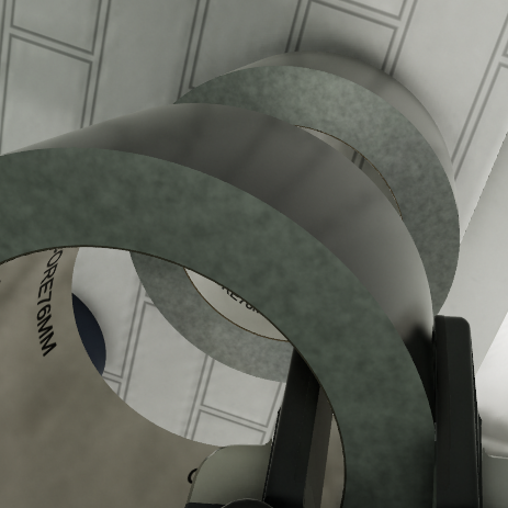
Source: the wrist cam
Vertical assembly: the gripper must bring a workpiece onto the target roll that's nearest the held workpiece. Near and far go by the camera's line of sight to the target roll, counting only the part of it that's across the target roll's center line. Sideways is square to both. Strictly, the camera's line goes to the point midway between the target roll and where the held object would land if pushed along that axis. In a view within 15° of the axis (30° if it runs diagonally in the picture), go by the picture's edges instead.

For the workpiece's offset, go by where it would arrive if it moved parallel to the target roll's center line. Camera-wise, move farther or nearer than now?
Nearer
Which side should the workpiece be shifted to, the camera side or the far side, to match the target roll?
The camera side, 4 mm.
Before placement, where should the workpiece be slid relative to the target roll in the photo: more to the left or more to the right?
It should be slid more to the right.
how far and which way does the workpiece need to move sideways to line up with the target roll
5 mm right
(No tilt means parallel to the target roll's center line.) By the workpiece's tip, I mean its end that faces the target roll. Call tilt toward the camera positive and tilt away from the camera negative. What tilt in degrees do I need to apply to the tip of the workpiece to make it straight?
+2°
